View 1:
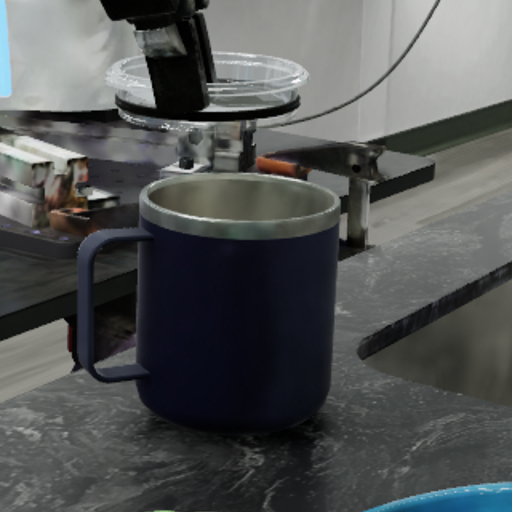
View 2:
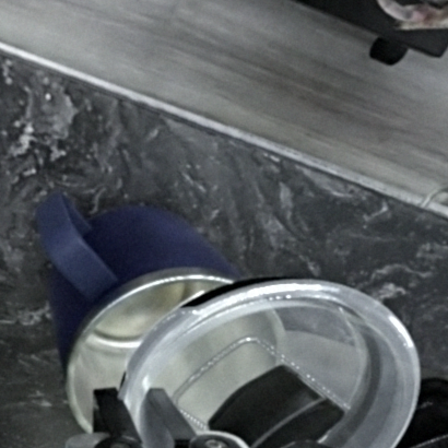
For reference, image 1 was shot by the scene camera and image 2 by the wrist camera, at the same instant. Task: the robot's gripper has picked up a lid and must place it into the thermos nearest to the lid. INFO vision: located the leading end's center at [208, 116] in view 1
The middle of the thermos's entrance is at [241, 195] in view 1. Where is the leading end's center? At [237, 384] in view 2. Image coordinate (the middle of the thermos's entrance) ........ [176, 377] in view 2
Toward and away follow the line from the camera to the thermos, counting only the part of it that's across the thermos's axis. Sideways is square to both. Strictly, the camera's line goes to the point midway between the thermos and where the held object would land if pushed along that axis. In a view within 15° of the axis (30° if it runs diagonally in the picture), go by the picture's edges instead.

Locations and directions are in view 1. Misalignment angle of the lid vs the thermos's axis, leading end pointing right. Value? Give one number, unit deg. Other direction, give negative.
2
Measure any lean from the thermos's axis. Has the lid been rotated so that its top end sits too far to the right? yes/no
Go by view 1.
no
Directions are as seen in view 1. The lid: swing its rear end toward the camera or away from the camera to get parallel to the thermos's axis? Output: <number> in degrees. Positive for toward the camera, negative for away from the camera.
0
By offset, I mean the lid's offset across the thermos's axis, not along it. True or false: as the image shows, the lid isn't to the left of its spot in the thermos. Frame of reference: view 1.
False
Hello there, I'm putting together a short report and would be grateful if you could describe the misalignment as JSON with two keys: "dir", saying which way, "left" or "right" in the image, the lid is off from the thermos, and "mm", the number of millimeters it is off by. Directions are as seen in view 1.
{"dir": "left", "mm": 16.1}
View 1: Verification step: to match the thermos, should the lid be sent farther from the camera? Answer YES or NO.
NO
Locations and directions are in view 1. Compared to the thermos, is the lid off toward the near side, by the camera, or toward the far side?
Toward the far side, 13.1 mm.
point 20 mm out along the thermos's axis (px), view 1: [243, 151]
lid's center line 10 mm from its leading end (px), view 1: [208, 94]
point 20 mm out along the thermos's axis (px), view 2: [192, 407]
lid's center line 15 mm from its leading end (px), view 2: [256, 411]
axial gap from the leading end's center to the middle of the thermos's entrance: 32.9 mm
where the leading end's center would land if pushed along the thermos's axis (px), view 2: [204, 335]
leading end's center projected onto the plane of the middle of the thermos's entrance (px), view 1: [205, 186]
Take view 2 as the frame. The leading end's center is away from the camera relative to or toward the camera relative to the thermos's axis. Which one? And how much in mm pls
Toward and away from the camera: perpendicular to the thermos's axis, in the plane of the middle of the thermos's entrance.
11.5 mm toward
